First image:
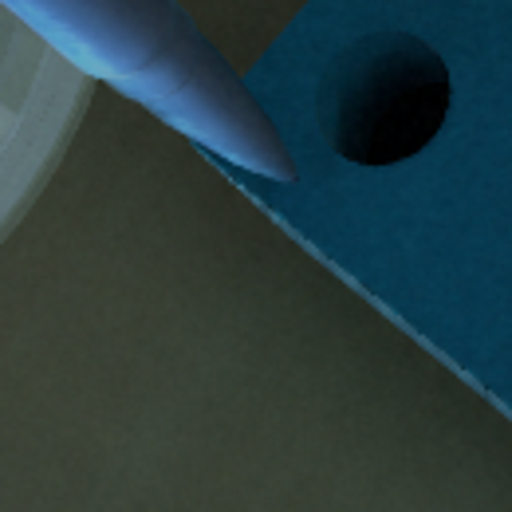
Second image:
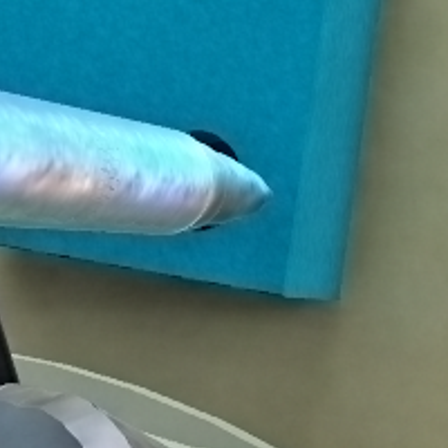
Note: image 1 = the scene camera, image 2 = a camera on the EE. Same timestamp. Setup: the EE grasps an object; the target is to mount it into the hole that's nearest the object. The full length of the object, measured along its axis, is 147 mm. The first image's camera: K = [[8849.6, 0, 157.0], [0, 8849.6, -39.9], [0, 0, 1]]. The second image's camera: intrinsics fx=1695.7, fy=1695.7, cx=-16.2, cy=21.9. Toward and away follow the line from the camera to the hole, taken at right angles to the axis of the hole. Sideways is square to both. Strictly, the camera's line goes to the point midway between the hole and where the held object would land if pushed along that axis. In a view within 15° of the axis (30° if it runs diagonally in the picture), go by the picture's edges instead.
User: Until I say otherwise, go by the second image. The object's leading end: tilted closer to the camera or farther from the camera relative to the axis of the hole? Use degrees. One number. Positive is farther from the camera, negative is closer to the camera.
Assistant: +0.7
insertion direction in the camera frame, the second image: [0.44, 0.16, 0.88]
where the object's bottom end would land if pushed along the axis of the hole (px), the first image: [300, 185]
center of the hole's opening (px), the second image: [194, 180]
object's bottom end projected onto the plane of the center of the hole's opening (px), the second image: [272, 197]
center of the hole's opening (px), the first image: [382, 97]
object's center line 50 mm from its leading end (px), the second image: [79, 163]
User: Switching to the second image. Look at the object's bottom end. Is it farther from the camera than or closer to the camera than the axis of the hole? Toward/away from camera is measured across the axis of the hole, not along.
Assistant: closer
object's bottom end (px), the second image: [268, 196]
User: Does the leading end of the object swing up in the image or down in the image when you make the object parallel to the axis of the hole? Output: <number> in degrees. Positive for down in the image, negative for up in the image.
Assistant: +0.9
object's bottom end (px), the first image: [293, 178]
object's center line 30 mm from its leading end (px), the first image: [127, 27]
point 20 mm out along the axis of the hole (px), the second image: [123, 164]
